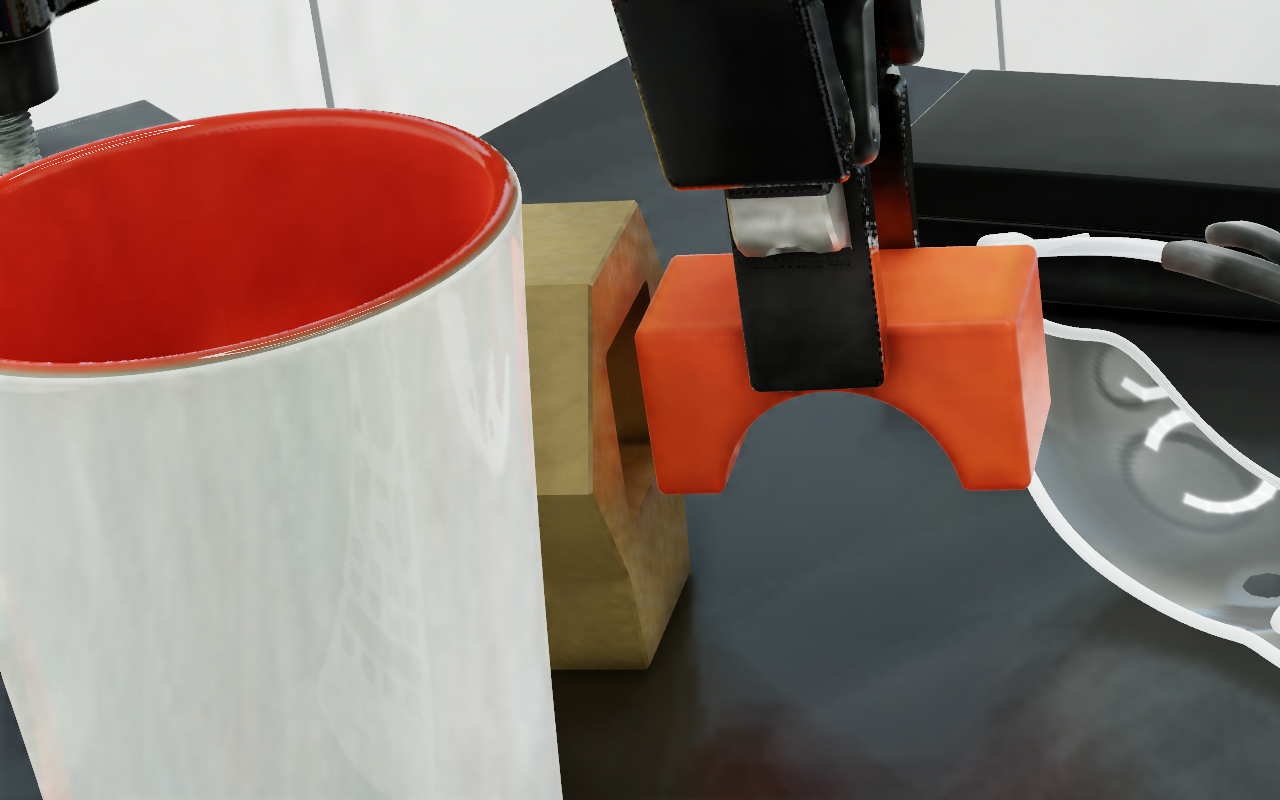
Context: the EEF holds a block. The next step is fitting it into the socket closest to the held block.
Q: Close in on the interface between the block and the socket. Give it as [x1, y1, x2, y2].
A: [500, 20, 1280, 800]
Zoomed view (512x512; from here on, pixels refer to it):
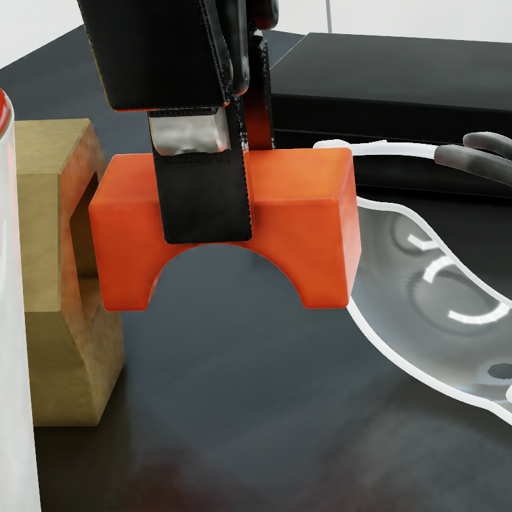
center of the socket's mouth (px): x=91, y=249
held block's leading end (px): x=107, y=232
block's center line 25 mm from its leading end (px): x=205, y=230
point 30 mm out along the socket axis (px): x=207, y=247
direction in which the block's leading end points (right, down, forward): [-0.97, 0.02, 0.25]
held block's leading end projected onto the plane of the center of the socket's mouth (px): x=87, y=232
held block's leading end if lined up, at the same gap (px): x=110, y=249
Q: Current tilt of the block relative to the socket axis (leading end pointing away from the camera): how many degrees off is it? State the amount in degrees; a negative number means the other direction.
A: 0
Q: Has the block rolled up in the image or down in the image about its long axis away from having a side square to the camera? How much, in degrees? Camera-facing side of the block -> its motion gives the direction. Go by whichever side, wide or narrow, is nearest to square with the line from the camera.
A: 27° down
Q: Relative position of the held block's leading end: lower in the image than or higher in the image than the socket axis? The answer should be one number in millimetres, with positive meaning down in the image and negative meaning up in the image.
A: -4.2
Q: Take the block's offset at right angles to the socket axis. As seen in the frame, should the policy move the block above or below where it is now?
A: Below
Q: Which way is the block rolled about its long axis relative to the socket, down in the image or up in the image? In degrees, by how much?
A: 1° down
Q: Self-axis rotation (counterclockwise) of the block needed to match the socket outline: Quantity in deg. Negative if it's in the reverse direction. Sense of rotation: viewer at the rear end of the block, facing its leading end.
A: -1
